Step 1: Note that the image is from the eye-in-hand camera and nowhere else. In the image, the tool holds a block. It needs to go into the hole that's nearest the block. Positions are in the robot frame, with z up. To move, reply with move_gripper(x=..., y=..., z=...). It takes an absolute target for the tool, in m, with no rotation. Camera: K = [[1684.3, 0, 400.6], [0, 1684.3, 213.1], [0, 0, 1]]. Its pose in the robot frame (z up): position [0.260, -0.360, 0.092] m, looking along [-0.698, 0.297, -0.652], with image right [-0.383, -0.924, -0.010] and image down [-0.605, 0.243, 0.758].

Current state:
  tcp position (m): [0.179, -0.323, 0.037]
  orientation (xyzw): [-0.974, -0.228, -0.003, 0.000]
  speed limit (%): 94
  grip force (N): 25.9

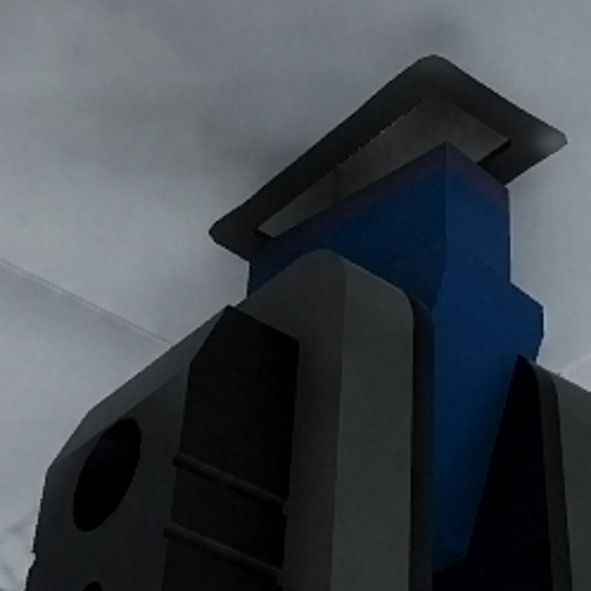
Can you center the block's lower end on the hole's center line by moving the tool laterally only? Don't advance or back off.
move_gripper(x=0.181, y=-0.324, z=0.037)
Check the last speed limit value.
94%
